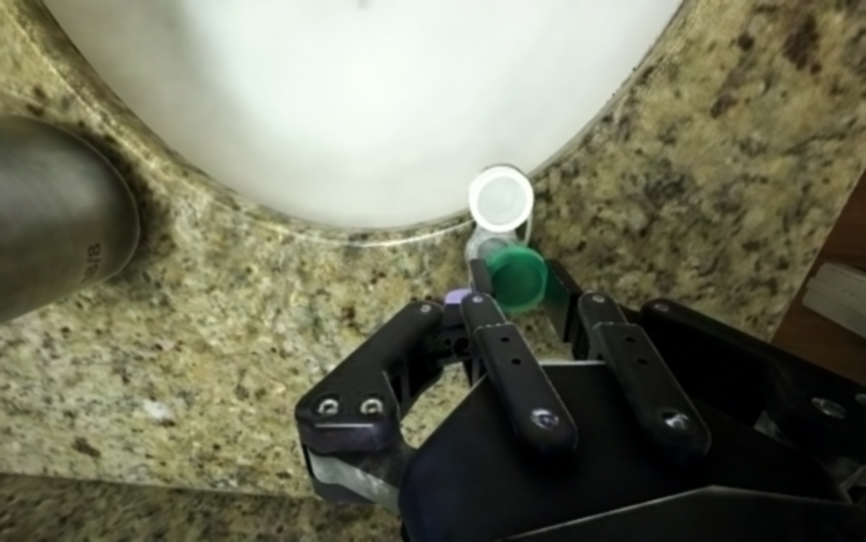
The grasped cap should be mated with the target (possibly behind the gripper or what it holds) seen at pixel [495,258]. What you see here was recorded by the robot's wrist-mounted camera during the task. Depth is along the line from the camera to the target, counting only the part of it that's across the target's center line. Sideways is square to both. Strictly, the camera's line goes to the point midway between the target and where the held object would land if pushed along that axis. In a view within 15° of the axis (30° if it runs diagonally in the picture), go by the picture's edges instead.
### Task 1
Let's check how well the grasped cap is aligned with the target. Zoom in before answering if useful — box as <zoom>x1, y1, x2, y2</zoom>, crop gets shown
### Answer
<zoom>440, 210, 580, 350</zoom>
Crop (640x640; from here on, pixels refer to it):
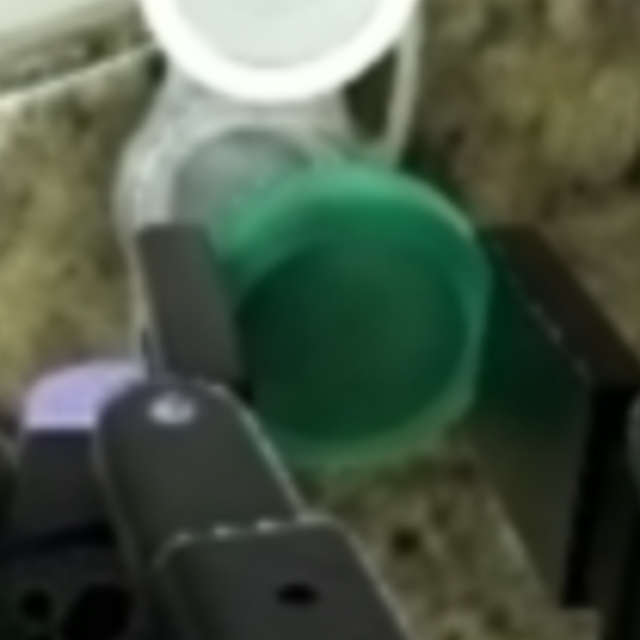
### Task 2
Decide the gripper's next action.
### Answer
Swing the grasped cap's rear end 5.0 deg to the near side, pivoting on its leading end. Move the grasped cap 5 mm left and 3 mm to the near side. Then guide it straight on.
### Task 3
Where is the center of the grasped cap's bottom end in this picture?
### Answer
(331, 297)
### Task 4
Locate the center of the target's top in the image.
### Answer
(254, 224)
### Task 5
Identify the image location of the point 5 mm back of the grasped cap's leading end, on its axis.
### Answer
(339, 321)
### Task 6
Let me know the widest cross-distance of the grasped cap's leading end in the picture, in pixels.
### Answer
302 px
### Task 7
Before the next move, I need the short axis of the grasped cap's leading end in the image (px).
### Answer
255 px
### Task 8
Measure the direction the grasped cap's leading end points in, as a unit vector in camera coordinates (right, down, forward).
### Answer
[0.02, -0.48, 0.88]
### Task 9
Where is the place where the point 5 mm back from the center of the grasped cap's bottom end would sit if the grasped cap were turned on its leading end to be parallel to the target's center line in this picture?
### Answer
(339, 317)
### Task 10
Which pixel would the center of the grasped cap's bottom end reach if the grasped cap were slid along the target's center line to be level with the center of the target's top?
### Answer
(302, 227)
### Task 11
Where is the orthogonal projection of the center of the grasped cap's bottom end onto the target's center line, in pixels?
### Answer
(278, 293)
